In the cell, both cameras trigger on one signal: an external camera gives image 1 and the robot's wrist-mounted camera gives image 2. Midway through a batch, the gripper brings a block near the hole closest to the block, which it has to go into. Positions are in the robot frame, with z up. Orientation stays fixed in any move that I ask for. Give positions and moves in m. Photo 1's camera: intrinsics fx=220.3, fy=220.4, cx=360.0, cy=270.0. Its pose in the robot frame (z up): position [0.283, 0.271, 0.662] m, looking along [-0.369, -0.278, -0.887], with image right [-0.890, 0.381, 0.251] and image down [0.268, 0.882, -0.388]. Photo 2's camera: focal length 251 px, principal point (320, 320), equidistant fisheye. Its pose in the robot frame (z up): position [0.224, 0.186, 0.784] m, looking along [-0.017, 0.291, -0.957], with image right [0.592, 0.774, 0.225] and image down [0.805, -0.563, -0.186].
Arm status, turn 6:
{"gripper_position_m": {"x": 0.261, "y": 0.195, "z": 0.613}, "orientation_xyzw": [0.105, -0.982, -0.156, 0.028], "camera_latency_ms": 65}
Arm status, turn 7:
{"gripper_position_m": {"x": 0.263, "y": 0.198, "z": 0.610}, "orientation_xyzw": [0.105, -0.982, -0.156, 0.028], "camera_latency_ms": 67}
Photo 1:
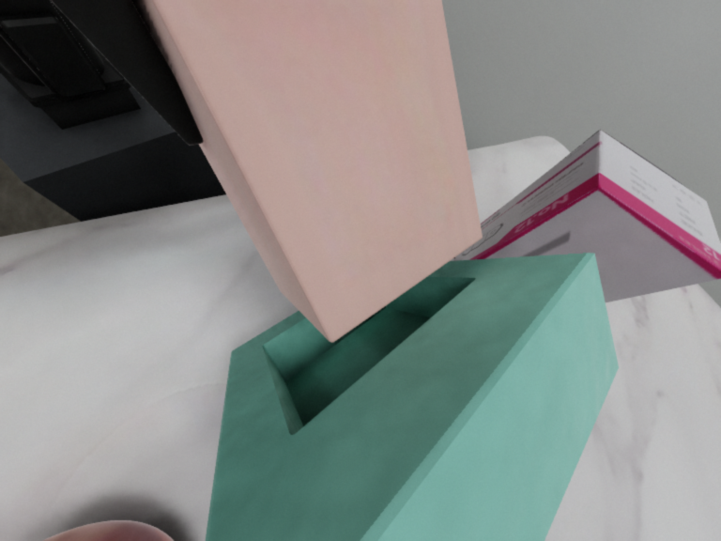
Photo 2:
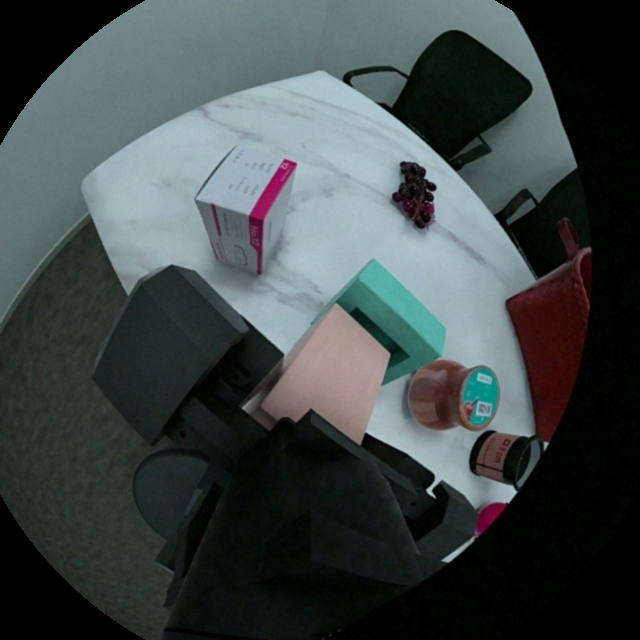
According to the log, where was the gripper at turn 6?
{"x": 0.261, "y": 0.195, "z": 0.613}
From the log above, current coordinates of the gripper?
{"x": 0.263, "y": 0.198, "z": 0.610}
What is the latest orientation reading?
[0.105, -0.982, -0.156, 0.028]
